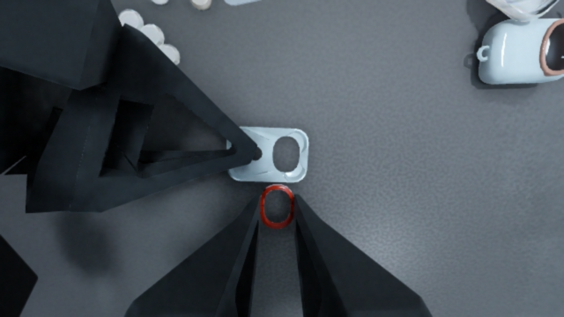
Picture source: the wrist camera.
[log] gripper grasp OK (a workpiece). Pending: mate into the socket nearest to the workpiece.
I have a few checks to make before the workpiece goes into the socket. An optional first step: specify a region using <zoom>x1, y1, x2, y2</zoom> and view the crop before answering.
<zoom>190, 100, 400, 310</zoom>
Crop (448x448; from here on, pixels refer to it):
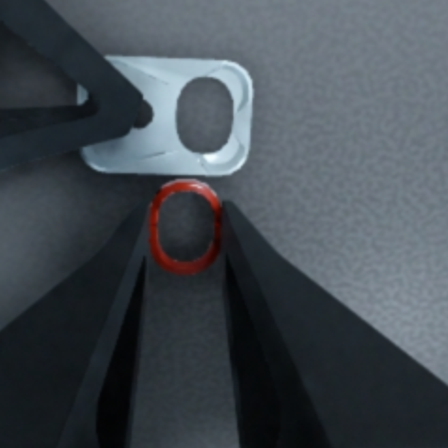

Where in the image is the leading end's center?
(185, 224)

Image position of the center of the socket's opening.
(165, 117)

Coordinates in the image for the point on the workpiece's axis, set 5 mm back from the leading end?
(185, 231)

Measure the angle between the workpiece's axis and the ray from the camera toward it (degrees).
23

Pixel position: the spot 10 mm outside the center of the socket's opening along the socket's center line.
(164, 122)

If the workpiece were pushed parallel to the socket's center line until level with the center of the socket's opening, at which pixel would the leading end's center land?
(184, 212)

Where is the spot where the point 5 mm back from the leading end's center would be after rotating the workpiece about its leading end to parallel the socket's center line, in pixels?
(185, 231)

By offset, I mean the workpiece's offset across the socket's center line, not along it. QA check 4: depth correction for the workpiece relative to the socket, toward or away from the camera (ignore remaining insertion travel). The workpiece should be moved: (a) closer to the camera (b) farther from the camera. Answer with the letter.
a

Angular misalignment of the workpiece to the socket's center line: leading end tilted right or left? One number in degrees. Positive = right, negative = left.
0
